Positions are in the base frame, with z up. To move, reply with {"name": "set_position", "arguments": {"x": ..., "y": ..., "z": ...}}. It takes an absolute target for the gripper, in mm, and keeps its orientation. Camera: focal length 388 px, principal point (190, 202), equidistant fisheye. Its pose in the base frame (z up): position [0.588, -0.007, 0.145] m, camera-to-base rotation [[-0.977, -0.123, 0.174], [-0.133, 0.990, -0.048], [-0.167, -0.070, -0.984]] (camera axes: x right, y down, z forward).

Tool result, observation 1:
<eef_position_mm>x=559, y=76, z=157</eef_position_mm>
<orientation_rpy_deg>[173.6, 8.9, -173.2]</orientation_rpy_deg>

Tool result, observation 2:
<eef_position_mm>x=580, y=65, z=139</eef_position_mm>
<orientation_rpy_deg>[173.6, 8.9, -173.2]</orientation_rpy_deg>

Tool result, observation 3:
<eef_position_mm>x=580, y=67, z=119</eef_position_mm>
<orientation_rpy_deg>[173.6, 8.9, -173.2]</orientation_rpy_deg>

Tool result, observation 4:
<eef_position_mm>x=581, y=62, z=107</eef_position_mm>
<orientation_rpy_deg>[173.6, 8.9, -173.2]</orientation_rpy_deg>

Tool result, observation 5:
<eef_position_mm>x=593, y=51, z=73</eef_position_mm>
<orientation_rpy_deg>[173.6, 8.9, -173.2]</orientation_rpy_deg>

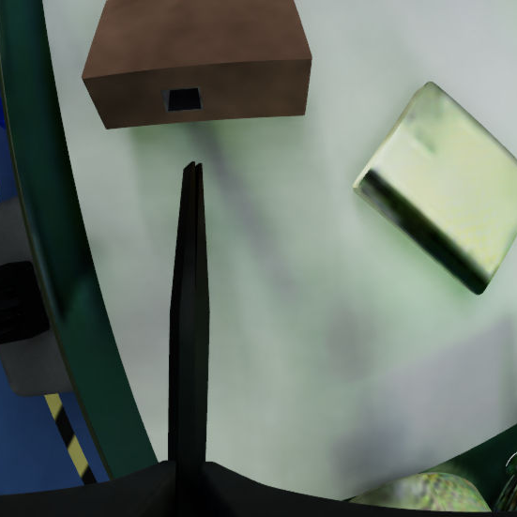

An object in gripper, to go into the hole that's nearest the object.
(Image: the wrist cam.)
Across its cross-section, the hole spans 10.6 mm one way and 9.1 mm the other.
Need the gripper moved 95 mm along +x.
{"name": "set_position", "arguments": {"x": 688, "y": 51, "z": 73}}
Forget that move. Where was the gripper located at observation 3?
x=580, y=67, z=119
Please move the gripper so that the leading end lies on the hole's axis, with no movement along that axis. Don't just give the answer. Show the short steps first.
Now at x=593, y=51, z=73
Move by x=4, y=2, z=-3
x: 593 + 4 = 597
y: 51 + 2 = 53
z: 73 - 3 = 70
Answer: {"name": "set_position", "arguments": {"x": 597, "y": 53, "z": 70}}
